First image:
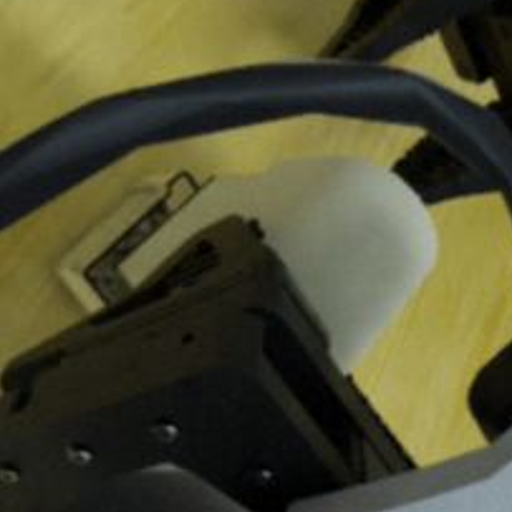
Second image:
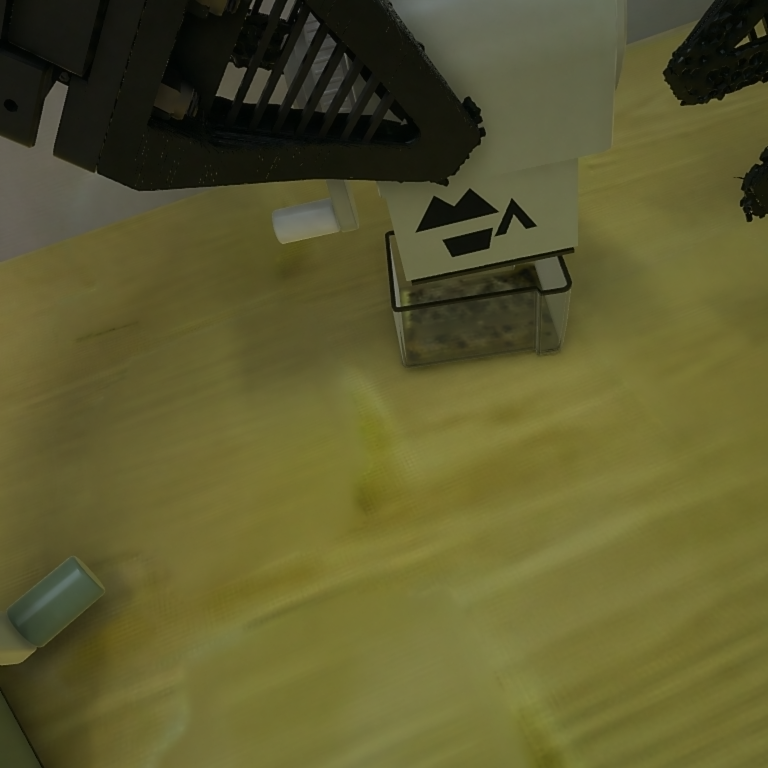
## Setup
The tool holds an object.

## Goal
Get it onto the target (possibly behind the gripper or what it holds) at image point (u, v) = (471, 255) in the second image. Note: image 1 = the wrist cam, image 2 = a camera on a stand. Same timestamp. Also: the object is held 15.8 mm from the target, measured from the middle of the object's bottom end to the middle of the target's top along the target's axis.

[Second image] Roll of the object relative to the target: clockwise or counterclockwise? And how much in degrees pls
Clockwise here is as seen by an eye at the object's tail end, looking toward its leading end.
0°

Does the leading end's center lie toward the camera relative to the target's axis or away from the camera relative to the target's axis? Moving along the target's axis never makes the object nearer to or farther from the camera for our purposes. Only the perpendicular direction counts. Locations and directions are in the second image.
toward

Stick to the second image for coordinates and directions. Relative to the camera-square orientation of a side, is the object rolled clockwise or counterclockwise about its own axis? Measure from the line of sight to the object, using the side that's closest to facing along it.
counterclockwise

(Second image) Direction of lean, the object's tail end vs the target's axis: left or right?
left

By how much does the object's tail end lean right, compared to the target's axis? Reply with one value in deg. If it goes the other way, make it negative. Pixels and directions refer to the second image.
-3

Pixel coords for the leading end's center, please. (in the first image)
(204, 271)

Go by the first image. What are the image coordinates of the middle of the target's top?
(170, 265)

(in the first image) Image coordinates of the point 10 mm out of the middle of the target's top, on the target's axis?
(185, 267)

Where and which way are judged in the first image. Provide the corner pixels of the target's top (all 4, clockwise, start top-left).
(76, 267), (186, 166), (250, 262), (153, 364)

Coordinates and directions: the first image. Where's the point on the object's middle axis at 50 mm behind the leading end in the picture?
(296, 288)

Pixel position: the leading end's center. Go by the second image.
(478, 220)

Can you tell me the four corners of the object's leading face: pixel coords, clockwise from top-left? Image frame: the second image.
(396, 194), (541, 162), (578, 252), (407, 286)

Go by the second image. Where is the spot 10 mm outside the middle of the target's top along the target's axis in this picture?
(469, 230)

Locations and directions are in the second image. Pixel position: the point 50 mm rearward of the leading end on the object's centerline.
(457, 58)

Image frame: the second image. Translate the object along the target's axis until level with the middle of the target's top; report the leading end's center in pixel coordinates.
(481, 260)

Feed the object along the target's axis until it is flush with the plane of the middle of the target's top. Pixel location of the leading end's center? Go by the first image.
(180, 267)

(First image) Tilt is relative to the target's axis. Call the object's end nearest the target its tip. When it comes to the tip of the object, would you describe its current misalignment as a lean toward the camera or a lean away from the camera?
Away

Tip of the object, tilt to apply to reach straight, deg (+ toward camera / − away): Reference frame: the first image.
2°
